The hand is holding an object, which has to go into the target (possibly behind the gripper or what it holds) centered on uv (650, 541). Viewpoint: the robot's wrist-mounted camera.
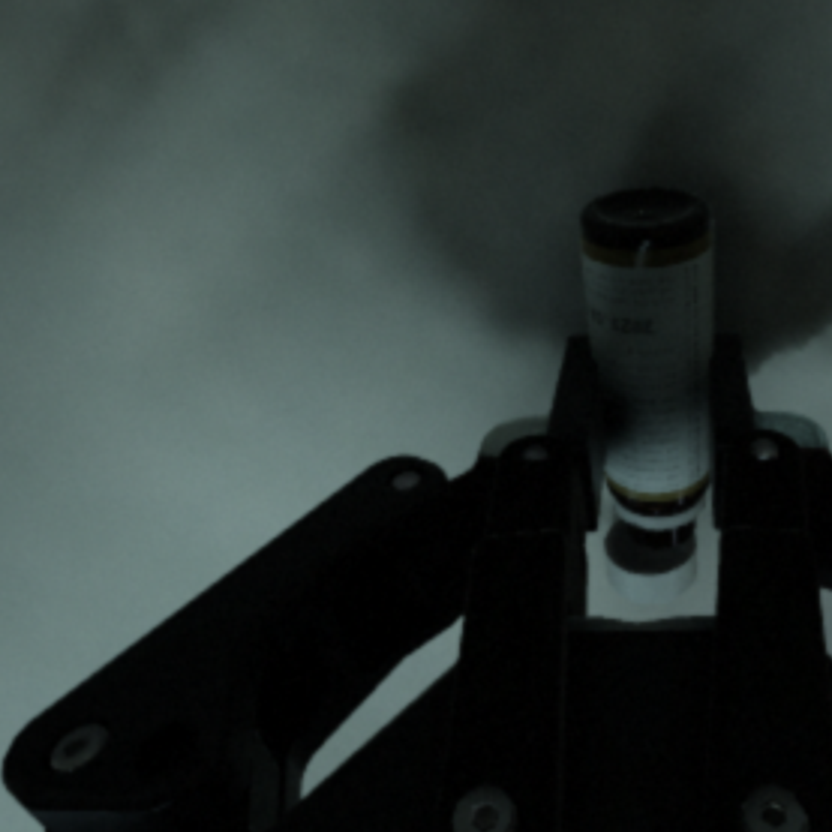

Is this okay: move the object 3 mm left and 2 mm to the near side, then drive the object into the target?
Yes. It's already straight, so go ahead.
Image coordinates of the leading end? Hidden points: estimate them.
[660, 523]
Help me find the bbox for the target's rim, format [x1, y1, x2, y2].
[611, 515, 688, 569]
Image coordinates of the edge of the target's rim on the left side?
[611, 542]
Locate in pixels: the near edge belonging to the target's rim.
[651, 569]
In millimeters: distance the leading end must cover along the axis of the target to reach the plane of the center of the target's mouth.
3 mm
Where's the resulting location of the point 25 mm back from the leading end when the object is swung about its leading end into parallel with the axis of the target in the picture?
[656, 436]
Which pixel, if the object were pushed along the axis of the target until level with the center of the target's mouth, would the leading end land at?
[661, 534]
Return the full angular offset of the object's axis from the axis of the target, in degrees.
1 deg
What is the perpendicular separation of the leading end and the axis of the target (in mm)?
3 mm
